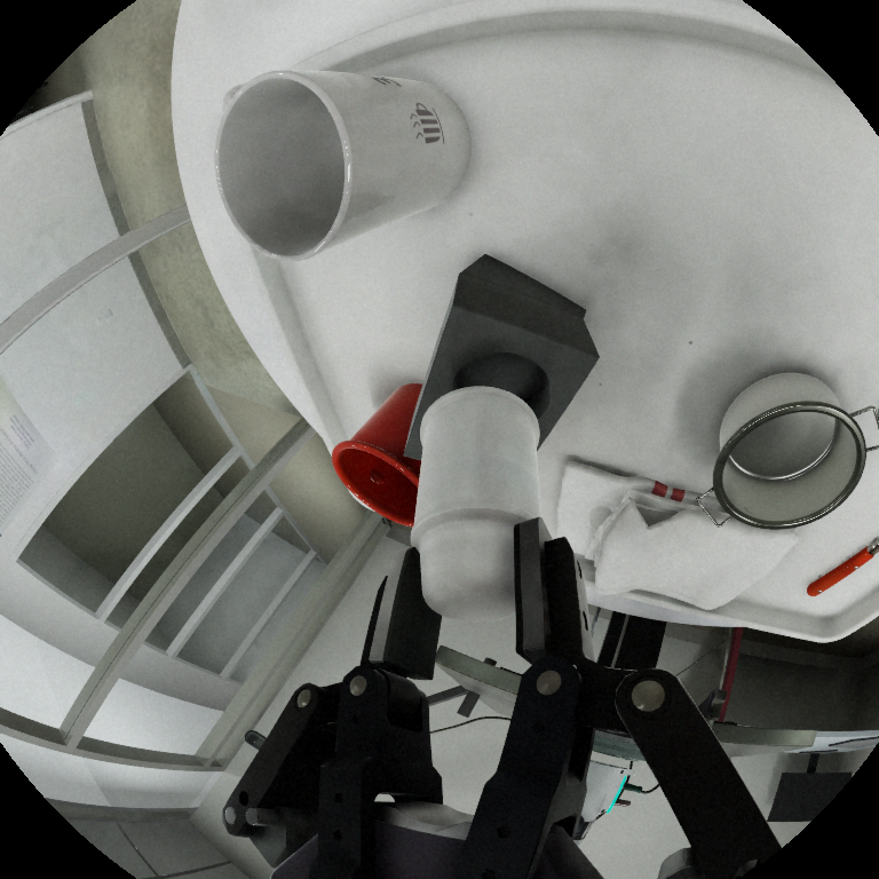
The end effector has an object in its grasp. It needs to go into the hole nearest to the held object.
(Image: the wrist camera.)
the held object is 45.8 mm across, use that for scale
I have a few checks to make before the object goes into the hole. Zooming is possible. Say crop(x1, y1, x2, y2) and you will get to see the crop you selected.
crop(180, 310, 600, 730)
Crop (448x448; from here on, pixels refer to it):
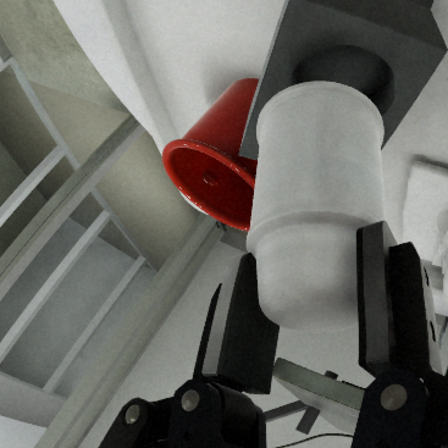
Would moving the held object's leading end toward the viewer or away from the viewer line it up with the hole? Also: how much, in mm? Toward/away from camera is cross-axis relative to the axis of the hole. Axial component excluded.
away, 9 mm
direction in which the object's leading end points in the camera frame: [0.09, -0.68, 0.73]
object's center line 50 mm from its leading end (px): x=317, y=254
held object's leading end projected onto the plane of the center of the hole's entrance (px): x=322, y=74
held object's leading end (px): x=320, y=132
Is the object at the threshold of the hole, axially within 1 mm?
no
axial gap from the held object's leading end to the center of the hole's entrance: 36 mm
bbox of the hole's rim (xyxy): [289, 44, 396, 129]
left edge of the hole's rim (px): x=289, y=89
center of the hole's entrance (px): x=342, y=90
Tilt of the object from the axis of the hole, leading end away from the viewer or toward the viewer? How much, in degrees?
away, 2.6 degrees
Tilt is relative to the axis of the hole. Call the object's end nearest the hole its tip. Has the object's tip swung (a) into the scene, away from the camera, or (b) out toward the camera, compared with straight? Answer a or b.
a
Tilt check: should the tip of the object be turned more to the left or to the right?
right
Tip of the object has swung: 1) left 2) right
1
